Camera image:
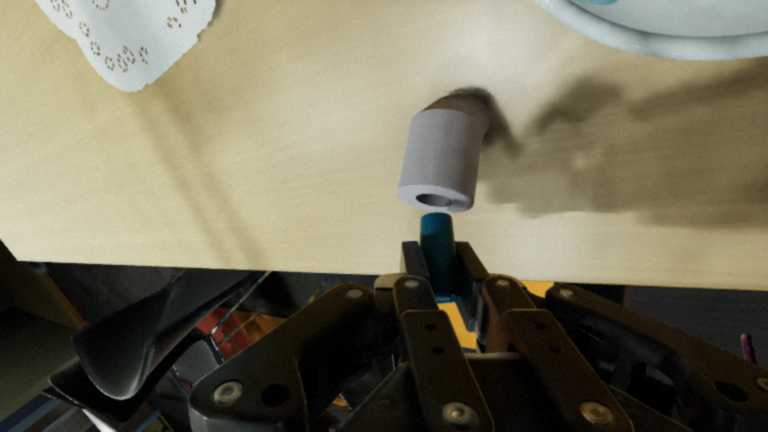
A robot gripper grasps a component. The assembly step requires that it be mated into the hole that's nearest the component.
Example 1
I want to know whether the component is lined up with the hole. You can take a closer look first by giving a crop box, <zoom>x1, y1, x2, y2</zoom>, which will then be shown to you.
<zoom>370, 180, 530, 340</zoom>
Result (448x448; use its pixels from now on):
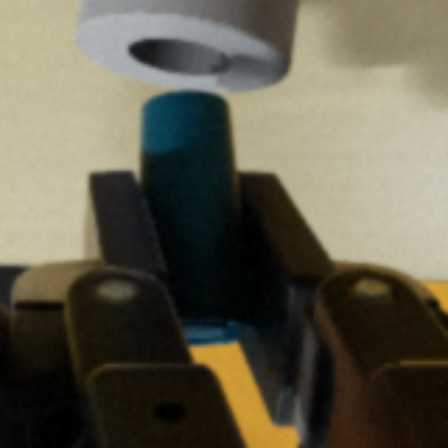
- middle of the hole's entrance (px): [180, 57]
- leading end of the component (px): [185, 107]
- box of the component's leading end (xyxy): [140, 88, 230, 124]
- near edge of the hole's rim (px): [182, 40]
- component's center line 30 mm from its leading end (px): [192, 297]
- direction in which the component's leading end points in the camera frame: [0.02, -0.92, 0.40]
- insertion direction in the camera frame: [0.19, -0.95, 0.26]
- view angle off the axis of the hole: 71.4 degrees
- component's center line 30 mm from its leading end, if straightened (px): [154, 298]
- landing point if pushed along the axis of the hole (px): [194, 52]
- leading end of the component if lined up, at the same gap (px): [171, 111]
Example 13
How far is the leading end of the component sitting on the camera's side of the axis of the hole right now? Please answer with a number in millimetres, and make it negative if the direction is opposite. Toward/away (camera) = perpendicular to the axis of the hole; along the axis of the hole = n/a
3.8
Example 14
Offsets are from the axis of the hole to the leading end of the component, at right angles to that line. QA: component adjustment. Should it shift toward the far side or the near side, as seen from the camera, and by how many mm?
Far side, 3.8 mm
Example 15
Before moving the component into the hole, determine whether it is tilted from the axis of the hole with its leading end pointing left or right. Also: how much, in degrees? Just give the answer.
left, 10.3 degrees
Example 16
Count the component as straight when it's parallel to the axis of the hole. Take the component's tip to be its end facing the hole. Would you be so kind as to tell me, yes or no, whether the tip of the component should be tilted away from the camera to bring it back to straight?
No
